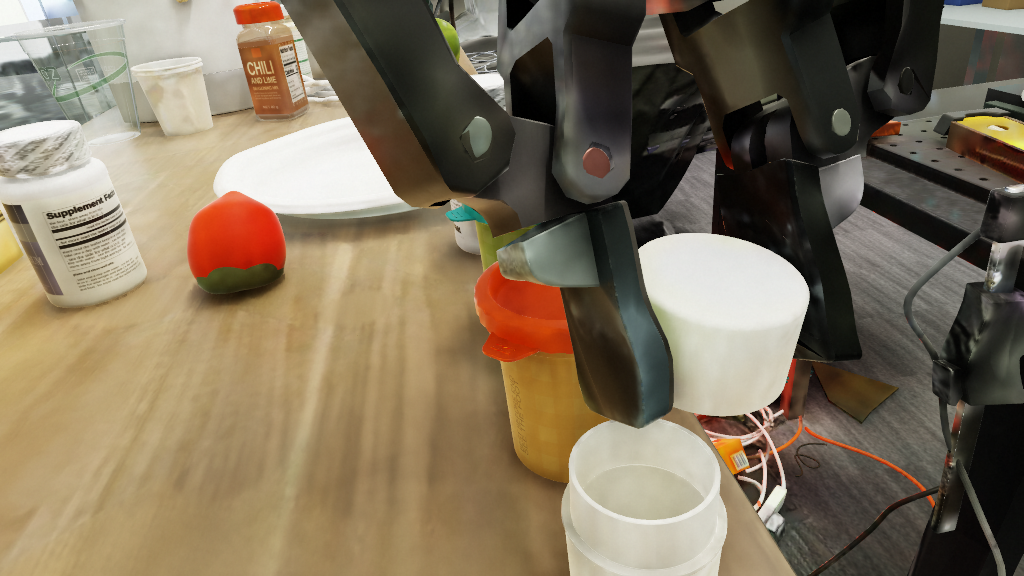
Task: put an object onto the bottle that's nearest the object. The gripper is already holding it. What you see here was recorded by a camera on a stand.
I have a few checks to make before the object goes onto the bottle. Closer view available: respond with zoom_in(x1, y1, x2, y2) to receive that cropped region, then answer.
zoom_in(460, 166, 870, 576)
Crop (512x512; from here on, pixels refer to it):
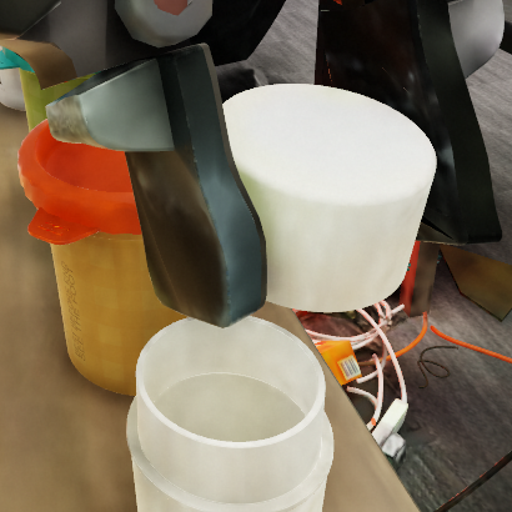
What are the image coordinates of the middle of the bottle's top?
[228, 372]
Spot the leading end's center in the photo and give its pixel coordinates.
[297, 238]
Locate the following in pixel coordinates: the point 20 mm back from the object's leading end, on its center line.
[321, 132]
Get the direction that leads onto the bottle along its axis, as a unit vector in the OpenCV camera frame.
[0.09, 0.88, 0.47]
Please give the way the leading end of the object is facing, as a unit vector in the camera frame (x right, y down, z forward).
[-0.02, 0.83, 0.55]
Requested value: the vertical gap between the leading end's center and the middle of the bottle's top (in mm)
17.7 mm
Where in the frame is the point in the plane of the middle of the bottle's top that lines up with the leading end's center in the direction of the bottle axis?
[292, 324]
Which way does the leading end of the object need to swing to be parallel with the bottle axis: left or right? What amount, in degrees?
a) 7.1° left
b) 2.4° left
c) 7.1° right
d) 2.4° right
c
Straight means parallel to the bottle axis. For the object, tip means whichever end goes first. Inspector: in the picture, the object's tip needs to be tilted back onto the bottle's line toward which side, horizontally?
Right
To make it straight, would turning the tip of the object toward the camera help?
Yes
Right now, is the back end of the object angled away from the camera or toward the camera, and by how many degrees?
Toward the camera, 3.6 degrees
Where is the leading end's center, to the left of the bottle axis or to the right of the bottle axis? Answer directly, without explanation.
right
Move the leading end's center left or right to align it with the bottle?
left
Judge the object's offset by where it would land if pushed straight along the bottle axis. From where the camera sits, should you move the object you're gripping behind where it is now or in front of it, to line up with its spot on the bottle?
In front
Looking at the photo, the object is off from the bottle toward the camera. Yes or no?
No
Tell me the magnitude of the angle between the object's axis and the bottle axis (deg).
7.9°
